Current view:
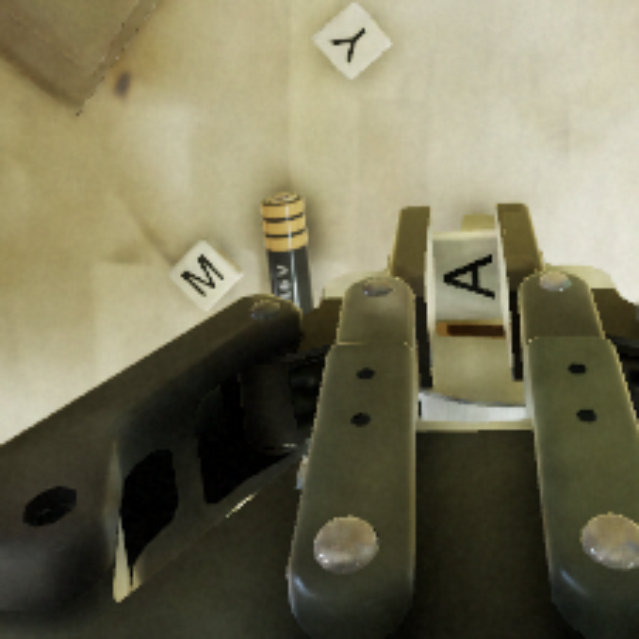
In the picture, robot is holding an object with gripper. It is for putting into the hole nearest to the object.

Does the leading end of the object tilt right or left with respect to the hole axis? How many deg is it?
Right, 3°
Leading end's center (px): (468, 316)
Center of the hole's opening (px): (491, 331)
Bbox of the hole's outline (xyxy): [446, 323, 538, 338]
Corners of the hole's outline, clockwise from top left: (447, 323), (535, 327), (538, 338), (446, 335)
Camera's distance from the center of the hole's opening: 18.9 cm
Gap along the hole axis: 3.4 mm
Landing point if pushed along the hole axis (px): (468, 330)
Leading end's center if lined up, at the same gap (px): (491, 316)
